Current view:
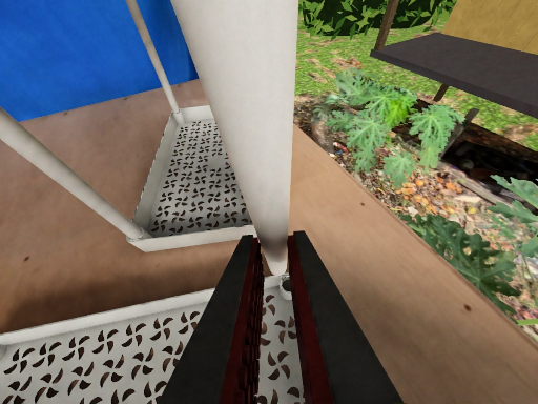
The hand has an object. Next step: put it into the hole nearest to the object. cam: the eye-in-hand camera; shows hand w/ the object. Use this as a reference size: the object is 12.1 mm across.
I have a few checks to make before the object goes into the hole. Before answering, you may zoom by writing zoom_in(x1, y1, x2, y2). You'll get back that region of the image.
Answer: zoom_in(220, 230, 330, 340)
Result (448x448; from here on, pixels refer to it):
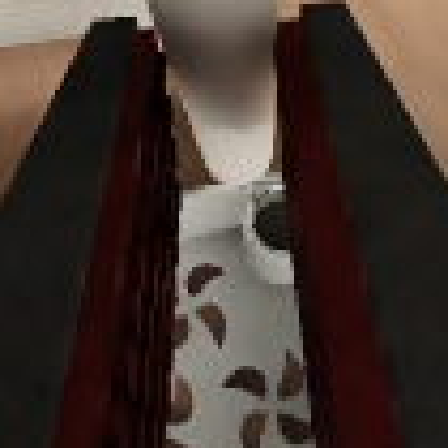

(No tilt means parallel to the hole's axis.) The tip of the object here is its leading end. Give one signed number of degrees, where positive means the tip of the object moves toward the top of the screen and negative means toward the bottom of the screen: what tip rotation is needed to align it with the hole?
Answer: -8

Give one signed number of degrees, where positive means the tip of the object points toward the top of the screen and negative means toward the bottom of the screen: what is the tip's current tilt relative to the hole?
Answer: 8

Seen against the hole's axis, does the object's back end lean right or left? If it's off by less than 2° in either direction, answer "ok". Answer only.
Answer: ok

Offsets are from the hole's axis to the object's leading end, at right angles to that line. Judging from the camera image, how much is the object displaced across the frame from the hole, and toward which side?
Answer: 8.6 mm toward the left

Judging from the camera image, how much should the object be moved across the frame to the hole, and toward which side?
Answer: 8.6 mm toward the right
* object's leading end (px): (237, 148)
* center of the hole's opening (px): (281, 218)
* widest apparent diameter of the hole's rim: 62 px
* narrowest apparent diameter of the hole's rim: 57 px
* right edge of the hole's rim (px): (310, 217)
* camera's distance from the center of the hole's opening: 18.4 cm
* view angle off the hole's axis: 15°

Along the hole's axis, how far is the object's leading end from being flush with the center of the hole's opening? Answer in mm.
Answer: Unclear when looking along the axis: about 27 to 46 mm. A look from the side would settle it.
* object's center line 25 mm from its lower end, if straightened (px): (233, 89)
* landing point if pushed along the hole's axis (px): (241, 216)
